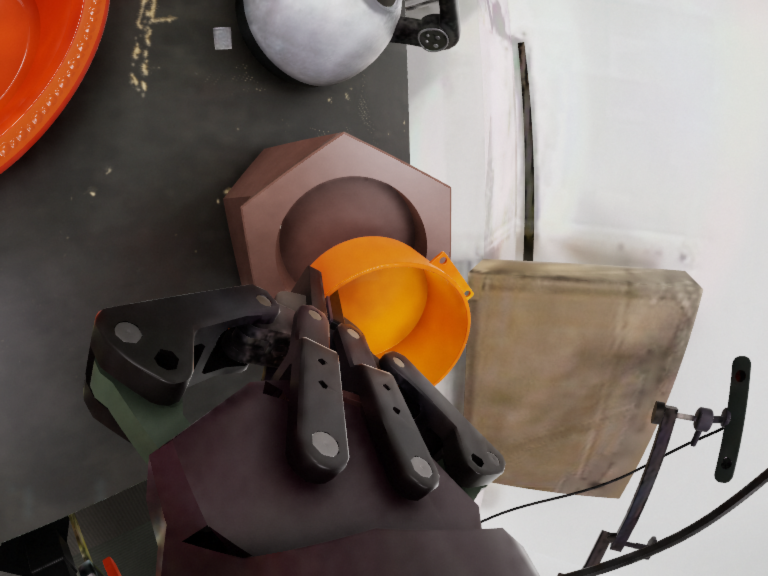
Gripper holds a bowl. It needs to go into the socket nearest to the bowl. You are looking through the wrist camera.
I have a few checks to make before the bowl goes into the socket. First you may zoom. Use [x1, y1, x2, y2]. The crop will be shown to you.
[170, 50, 510, 390]
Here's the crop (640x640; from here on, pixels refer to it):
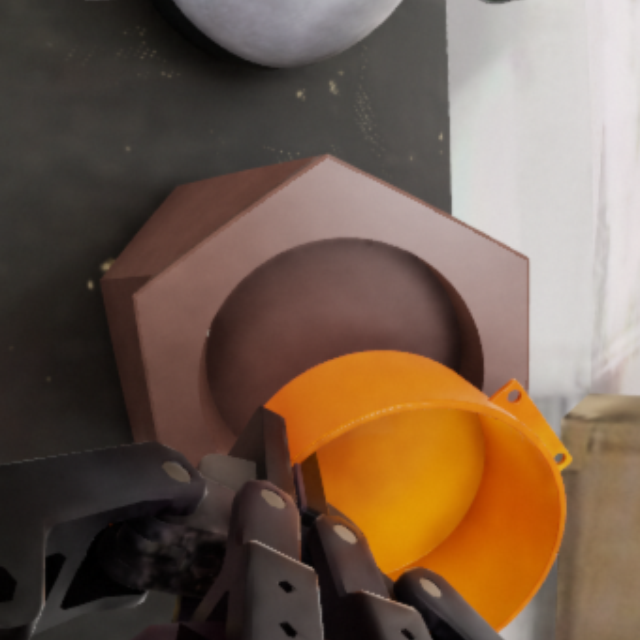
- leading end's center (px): (365, 474)
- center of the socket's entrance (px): (343, 383)
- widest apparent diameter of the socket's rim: 287 px
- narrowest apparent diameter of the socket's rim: 271 px
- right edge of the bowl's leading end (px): (483, 428)
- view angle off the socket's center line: 19°
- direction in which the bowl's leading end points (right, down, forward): [-0.31, -0.46, 0.83]
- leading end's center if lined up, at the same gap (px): (349, 398)
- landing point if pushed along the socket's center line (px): (359, 455)
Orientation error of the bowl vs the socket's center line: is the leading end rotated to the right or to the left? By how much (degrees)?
left, 6°
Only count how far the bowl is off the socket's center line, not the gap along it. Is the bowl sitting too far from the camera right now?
Yes
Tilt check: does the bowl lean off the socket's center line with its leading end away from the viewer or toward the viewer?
toward
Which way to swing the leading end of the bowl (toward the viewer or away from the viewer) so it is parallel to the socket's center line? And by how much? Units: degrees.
away, 7°
